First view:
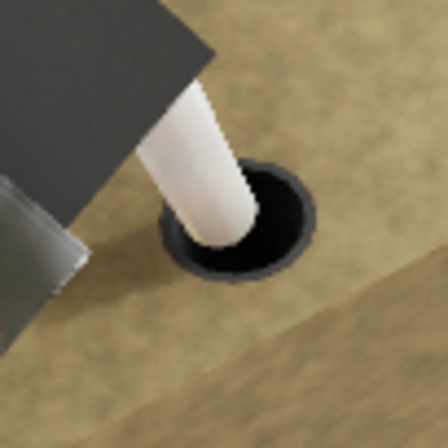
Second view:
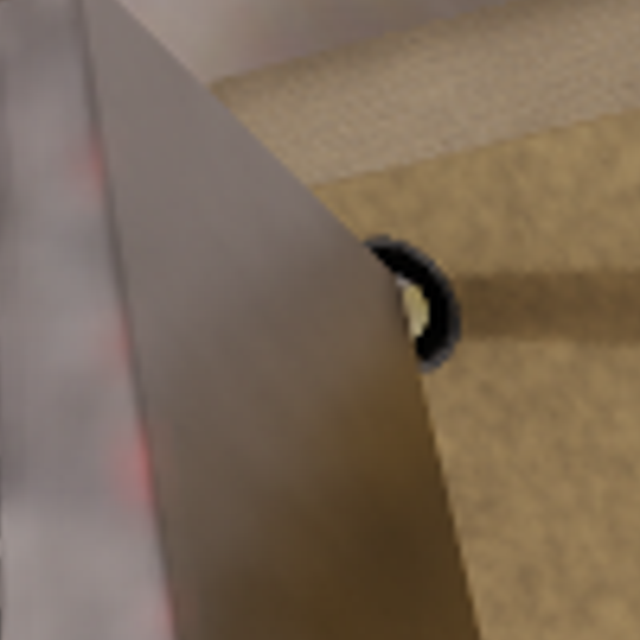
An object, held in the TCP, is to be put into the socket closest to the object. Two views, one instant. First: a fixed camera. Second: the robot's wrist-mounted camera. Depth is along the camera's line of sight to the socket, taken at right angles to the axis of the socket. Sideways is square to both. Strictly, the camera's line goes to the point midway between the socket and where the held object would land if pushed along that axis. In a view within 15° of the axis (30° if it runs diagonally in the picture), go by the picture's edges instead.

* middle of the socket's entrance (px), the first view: (238,220)
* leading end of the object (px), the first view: (220,213)
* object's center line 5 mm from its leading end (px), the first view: (191,165)
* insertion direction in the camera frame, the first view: [-0.01, 0.61, 0.79]
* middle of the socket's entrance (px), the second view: (397,305)
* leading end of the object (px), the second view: (394,310)
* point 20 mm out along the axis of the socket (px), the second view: (140,477)
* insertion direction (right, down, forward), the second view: [0.60, -0.32, 0.74]
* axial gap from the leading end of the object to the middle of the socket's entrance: 1.3 mm
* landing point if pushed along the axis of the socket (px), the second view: (410,300)
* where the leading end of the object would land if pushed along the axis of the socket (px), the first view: (223,231)
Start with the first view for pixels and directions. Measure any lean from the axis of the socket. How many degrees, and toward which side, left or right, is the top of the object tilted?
11 degrees, left
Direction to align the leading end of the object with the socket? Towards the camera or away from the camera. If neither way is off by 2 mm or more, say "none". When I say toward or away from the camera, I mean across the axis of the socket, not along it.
none
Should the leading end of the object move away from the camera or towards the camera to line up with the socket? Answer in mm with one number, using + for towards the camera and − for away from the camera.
-0.5
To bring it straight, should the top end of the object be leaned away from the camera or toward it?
Lean it 11 degrees away from the camera.
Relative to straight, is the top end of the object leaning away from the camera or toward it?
It leans 11 degrees toward the camera.
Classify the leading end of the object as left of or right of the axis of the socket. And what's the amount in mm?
0.7 mm left
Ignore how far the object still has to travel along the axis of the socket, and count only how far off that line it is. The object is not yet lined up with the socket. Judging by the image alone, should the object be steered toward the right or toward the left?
Toward the right
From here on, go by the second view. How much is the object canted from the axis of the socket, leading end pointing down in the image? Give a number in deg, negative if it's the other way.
1
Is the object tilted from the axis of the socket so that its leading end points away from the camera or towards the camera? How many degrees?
16° away
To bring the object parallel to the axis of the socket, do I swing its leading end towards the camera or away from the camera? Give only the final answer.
towards
